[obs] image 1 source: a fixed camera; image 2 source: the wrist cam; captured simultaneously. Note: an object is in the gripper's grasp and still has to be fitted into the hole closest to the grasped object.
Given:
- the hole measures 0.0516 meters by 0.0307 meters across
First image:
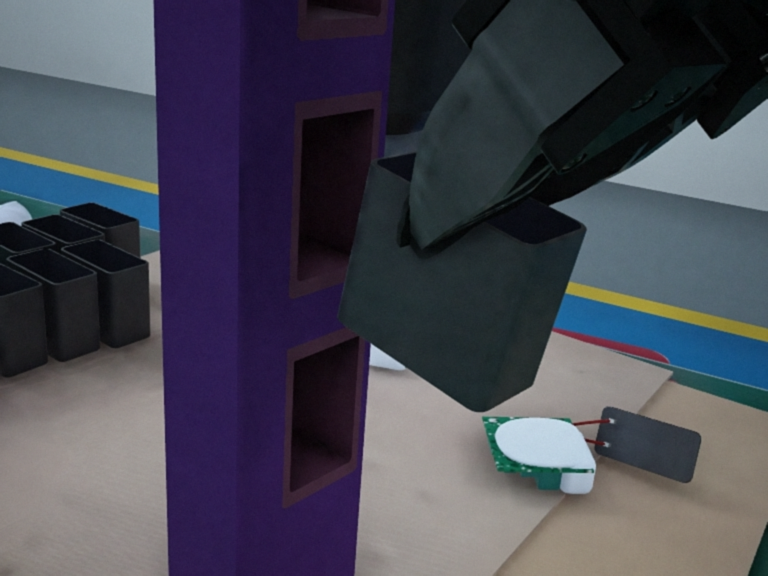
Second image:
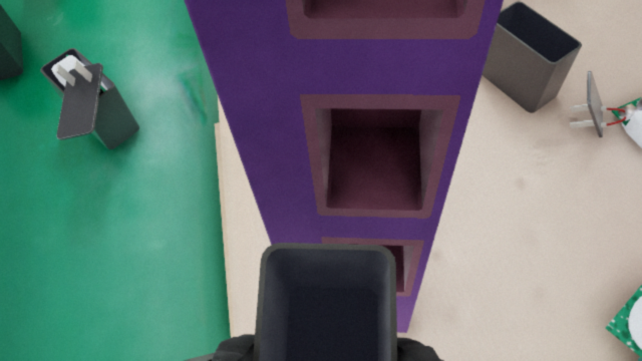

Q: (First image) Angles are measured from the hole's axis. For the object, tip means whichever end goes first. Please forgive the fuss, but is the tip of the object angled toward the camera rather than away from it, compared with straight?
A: Yes
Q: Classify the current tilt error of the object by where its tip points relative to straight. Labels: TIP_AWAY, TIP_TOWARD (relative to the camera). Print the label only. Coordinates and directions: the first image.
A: TIP_TOWARD
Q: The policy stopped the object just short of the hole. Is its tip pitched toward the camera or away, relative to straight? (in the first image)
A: Its tip is pitched toward the camera.
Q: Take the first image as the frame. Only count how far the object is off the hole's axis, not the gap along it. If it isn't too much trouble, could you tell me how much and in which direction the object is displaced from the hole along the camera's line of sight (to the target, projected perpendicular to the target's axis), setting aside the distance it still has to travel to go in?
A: 9 mm toward the camera
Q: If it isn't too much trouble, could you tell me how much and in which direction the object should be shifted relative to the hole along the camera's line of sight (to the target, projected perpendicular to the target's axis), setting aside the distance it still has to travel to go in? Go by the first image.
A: 9 mm away from the camera
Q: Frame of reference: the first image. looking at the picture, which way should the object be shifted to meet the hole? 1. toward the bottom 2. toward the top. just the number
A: 2
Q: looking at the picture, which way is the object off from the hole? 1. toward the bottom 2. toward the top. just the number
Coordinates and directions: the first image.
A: 1
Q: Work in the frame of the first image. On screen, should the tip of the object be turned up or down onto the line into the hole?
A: down
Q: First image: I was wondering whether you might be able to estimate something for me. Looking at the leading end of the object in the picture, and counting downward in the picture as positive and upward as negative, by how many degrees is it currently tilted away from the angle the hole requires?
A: -8°
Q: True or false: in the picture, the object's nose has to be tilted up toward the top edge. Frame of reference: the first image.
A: False
